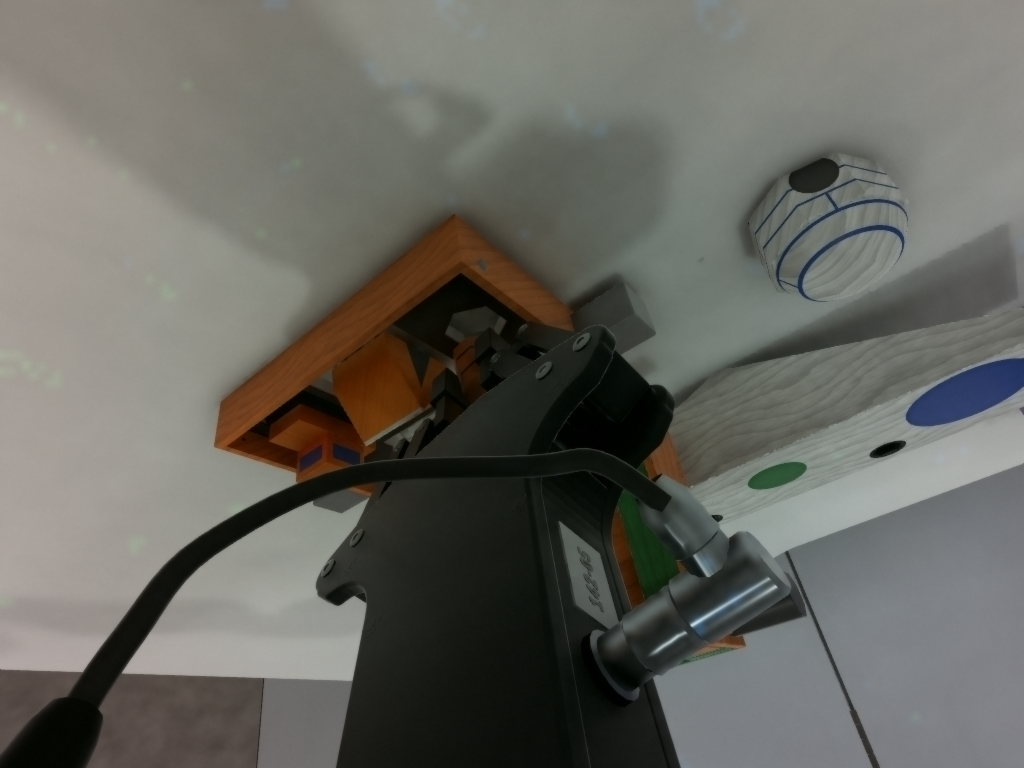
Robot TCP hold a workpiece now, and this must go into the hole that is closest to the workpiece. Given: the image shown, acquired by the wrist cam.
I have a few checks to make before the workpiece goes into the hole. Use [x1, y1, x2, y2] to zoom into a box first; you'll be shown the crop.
[410, 280, 540, 410]
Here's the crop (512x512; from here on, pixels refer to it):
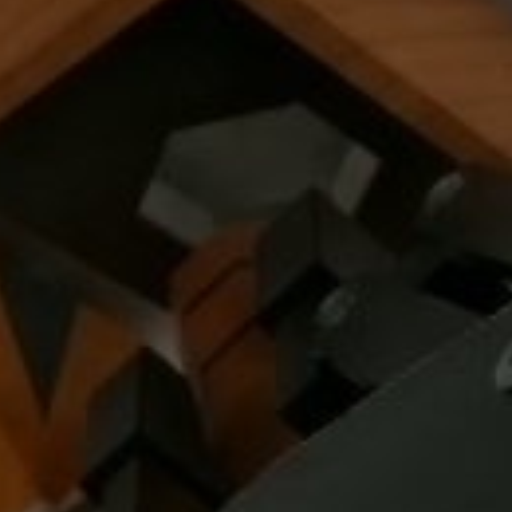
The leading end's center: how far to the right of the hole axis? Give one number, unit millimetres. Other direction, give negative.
-1.3
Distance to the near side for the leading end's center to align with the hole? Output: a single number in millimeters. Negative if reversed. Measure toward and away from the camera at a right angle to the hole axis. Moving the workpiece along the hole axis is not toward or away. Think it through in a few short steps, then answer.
Leading end at (258, 292), hole at (258, 189)
Gap along the axis ≈ 2.5 mm
Pushed straight in, it lands at (254, 269)
Its miss has a component of 78.4 px to the far side
Scale that way ≈ 7.67 px/mm
Offset = 78.4 / 7.67 = 10.2 mm
Final answer: 10.2
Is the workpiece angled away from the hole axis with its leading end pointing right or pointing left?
left
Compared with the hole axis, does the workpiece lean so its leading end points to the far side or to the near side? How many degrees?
far side, 17°
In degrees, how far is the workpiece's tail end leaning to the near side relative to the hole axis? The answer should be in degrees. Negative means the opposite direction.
17
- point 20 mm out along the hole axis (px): (288, 384)
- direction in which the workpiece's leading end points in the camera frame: [-0.24, -0.59, 0.77]
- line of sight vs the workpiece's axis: 36°
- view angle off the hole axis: 49°
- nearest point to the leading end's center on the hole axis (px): (261, 212)
